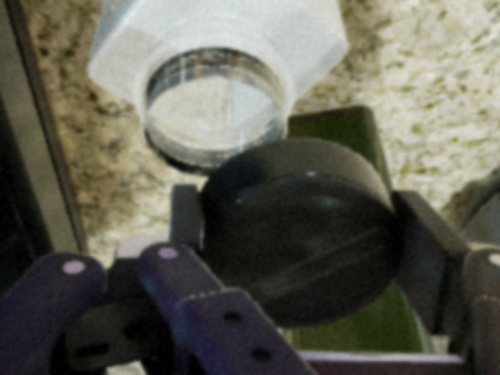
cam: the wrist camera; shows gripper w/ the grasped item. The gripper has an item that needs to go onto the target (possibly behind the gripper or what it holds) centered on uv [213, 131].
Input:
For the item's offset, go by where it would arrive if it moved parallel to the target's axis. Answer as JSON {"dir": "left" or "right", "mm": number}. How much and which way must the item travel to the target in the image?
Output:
{"dir": "left", "mm": 21.9}
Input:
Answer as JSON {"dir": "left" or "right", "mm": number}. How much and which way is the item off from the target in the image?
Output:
{"dir": "right", "mm": 21.9}
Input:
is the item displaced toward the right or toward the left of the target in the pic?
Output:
toward the right
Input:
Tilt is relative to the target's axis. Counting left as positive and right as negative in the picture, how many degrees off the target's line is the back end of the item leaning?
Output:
-3°
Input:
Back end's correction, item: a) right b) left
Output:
b
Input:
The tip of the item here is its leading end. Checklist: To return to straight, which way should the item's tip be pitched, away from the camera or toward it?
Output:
The tip should be pitched 11° toward the camera.
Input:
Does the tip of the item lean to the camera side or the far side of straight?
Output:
It leans to the far side, by 11°.
